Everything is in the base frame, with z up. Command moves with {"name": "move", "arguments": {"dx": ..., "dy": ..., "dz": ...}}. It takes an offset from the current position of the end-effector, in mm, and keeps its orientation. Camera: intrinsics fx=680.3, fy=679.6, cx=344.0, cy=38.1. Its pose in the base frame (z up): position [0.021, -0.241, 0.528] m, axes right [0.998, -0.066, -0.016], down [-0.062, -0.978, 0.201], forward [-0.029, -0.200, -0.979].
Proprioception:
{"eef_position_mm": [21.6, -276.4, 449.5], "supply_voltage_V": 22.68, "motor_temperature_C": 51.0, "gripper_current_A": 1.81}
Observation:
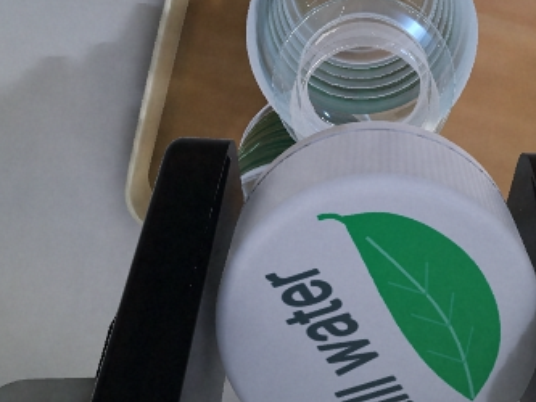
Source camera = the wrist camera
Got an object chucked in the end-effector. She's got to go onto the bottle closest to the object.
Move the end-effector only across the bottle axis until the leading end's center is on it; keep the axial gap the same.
{"name": "move", "arguments": {"dx": -0.3, "dy": 6.0, "dz": 0.0}}
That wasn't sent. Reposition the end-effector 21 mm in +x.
{"name": "move", "arguments": {"dx": 21.0, "dy": 0.0, "dz": 0.0}}
